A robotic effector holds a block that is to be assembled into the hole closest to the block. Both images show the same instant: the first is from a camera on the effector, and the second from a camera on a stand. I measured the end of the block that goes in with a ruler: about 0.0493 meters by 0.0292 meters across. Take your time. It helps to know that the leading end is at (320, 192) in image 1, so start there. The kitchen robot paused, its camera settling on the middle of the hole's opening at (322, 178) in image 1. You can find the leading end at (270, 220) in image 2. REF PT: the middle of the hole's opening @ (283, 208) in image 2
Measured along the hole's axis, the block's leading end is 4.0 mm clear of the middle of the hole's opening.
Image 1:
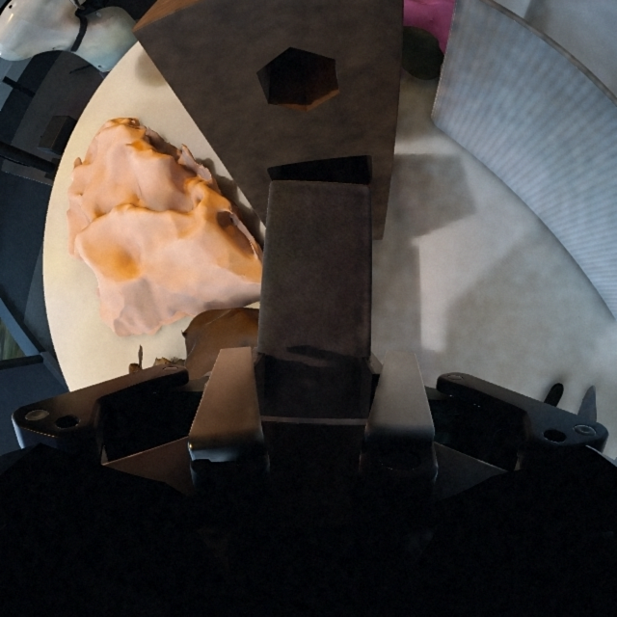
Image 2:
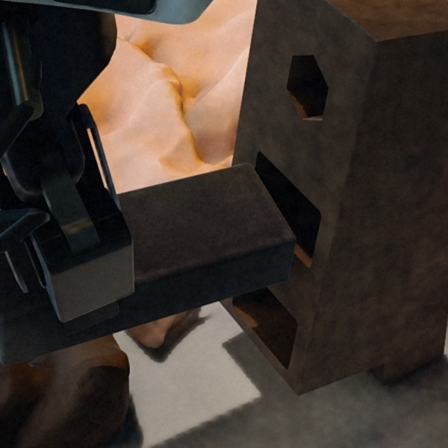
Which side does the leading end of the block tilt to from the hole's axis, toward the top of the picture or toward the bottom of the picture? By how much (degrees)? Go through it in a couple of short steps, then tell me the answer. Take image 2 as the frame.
Leading end at (270, 220)
50 mm back along its center line: (163, 249)
If it were straight, that would be at (169, 247)
The difference has a component of 0.7 px toward the bottom of the picture
At about 2.4 px/mm, that's 0.7 / 2.4 = 0.3 mm
Its rear end leans asin(0.3 / 50) = 0° that way
Final answer: 0°
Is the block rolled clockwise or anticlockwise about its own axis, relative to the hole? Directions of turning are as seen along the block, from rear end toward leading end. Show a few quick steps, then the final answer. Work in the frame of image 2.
Across its leading end, its midline runs from (247, 182) to (295, 260)
Matched to the hole, that would run from (246, 188) to (296, 254)
So it's rolled about 9° clockwise
Final answer: Clockwise
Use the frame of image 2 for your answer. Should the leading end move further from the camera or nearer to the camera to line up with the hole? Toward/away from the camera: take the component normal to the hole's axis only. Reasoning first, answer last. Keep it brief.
Image 2: leading end at (270, 220), hole at (283, 208)
Image 1: leading end at (320, 192), hole at (322, 178)
Let g be the gap along the axis, d the offset away from image 2's camera, and s the offset downward in image 2
s ≈ 3.6 mm
In image 2 it looks 6.9 mm out along the axis: 0.86 g + 0.52 d = 6.9
In image 1 it looks -1.8 mm across the axis (right is positive): -0.67 d + 0.74 s = -1.8
Solving: g = 4.0 mm, d = 6.7 mm
Final answer: Nearer
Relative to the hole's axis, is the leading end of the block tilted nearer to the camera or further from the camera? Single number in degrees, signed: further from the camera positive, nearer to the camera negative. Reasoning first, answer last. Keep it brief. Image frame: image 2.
Leading end at (270, 220)
50 mm back along its center line: (163, 249)
If it were straight, that would be at (169, 247)
The difference has a component of 7.4 px further from the camera
At about 1.03 px/mm, that's 7.4 / 1.03 = 7.2 mm
Its rear end leans asin(7.2 / 50) = 8° that way, so its leading end points nearer to the camera
Final answer: -8
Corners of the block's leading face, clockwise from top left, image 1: (270, 178), (371, 183), (361, 206), (276, 202)
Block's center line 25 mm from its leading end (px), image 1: (318, 237)
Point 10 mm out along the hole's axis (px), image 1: (323, 194)
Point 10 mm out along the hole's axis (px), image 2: (264, 213)
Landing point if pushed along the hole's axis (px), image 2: (278, 218)
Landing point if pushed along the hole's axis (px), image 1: (319, 186)
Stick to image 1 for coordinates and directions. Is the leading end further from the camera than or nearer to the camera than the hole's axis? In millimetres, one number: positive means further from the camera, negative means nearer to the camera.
7.5
